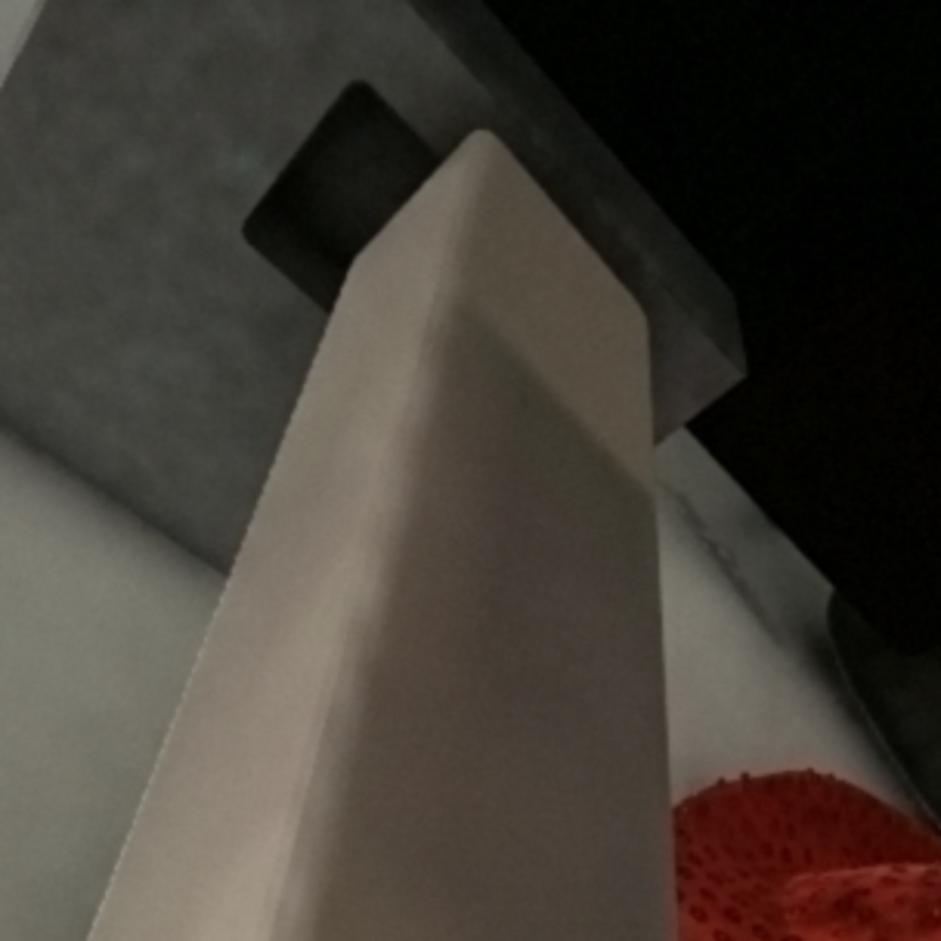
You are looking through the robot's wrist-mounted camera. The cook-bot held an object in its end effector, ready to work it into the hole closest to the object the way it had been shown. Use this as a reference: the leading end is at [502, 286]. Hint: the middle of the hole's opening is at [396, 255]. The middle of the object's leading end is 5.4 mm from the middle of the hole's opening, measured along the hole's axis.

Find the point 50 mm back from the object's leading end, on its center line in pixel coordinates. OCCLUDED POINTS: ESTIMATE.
[465, 489]
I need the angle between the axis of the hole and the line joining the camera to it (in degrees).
25°
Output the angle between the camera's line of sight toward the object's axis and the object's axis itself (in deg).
24°
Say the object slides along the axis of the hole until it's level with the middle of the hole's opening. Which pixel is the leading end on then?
[505, 269]
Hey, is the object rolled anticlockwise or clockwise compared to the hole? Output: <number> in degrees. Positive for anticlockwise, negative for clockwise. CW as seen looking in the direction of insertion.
-2
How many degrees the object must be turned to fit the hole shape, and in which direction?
2° counterclockwise
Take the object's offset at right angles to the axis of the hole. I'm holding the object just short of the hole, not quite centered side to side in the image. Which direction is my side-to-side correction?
Leftward.
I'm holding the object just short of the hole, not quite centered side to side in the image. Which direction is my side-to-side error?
Rightward.
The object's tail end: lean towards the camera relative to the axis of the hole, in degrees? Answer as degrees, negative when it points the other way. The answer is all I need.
1
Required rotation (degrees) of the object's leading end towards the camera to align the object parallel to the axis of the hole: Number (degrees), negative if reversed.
1
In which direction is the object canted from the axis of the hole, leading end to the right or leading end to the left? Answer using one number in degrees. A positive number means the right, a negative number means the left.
1
